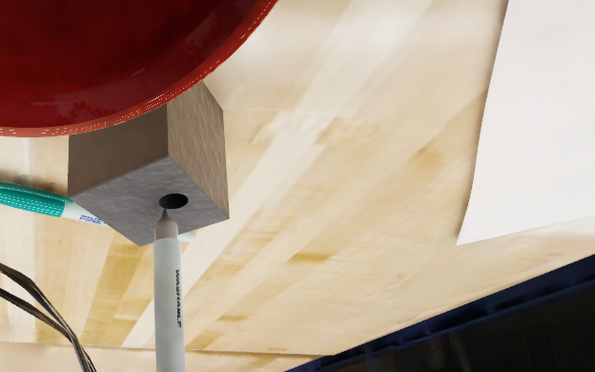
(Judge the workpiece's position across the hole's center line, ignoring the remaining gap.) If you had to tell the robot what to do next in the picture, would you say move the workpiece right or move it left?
I'd say move it right.
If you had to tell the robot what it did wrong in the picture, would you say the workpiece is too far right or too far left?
I'd say it's too far left.
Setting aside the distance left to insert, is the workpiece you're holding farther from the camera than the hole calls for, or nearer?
Farther
